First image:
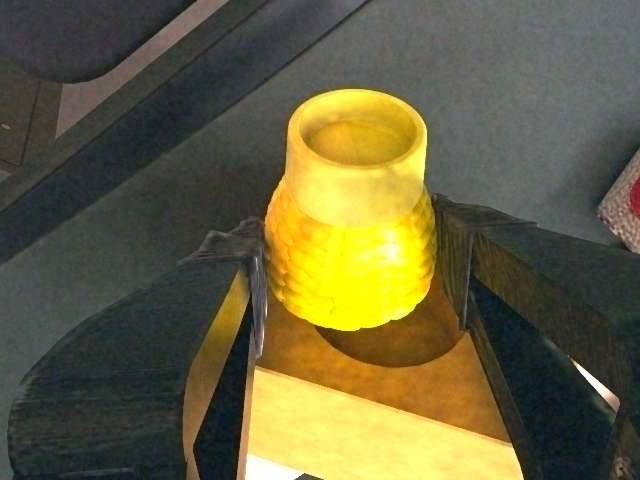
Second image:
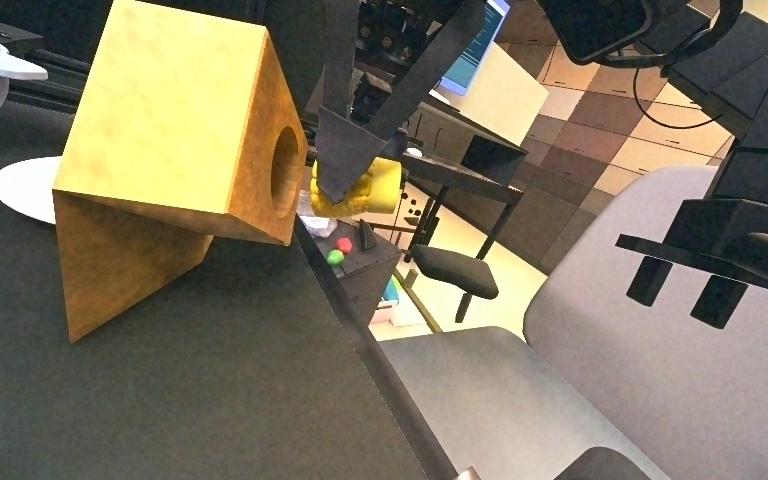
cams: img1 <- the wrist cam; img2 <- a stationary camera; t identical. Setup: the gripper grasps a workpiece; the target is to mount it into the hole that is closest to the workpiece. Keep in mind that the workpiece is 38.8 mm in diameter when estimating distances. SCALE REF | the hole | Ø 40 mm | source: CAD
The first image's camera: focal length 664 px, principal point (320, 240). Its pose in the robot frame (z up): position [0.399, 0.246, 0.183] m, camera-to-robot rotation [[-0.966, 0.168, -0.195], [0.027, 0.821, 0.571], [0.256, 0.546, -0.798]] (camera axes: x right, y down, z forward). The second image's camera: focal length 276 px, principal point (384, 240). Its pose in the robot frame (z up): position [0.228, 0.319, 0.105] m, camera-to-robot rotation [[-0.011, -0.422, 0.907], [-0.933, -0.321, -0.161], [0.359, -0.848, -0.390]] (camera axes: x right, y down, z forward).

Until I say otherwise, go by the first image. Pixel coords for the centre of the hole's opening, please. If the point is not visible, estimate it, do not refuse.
(387, 297)
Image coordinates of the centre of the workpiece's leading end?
(347, 265)
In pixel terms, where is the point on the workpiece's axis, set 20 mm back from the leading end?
(352, 201)
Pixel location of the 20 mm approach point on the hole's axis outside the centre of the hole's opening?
(396, 239)
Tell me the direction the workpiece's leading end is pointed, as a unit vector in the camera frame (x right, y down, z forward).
[-0.02, 0.69, 0.73]
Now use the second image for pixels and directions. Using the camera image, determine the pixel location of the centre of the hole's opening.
(286, 173)
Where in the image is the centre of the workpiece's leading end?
(318, 177)
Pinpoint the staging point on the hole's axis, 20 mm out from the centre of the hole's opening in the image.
(331, 180)
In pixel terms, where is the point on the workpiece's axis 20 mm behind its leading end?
(358, 183)
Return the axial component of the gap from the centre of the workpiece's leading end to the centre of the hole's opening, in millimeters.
12.0
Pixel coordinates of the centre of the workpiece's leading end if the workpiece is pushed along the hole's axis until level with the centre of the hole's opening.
(293, 173)
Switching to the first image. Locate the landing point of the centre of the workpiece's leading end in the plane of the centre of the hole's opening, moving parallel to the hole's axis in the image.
(344, 299)
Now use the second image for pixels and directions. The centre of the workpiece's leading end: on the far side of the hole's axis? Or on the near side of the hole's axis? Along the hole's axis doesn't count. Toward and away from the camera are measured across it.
Far side
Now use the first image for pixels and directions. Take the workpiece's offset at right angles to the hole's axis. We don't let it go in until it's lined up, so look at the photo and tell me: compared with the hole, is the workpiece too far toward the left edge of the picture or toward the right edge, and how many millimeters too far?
Toward the left edge, 10.3 mm
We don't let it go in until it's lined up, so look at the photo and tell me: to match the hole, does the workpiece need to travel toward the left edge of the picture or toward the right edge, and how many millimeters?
Toward the right edge, 10.3 mm
